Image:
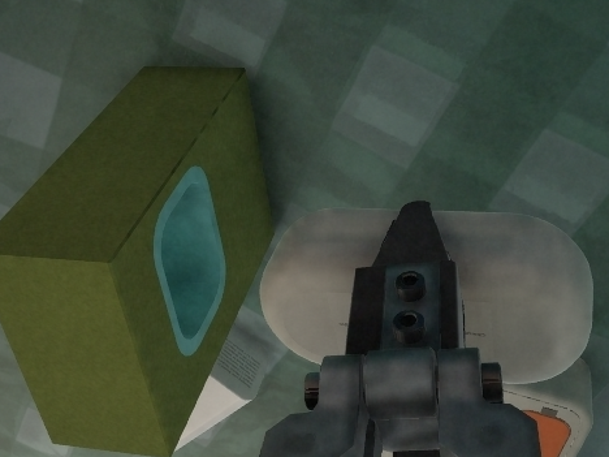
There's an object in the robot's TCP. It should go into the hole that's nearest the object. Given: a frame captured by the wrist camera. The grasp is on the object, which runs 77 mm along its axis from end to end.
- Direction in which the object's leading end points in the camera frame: [-0.96, -0.01, 0.29]
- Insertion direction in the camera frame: [-0.98, -0.04, 0.22]
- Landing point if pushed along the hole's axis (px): (147, 274)
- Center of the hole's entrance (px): (193, 260)
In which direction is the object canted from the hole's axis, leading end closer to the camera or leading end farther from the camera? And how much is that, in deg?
Farther, 5 deg
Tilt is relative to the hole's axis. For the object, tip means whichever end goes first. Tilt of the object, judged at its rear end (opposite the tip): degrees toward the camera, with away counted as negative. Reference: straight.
5°
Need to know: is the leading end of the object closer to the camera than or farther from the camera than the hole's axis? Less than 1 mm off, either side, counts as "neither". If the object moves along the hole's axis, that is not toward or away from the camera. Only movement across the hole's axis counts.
Closer
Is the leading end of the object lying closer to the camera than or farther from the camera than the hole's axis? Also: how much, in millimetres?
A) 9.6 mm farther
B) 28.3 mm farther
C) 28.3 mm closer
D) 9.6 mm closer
C
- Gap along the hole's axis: 33.3 mm
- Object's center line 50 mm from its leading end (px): (471, 296)
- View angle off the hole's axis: 67 deg
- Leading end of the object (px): (270, 283)
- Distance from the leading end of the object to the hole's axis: 28.6 mm
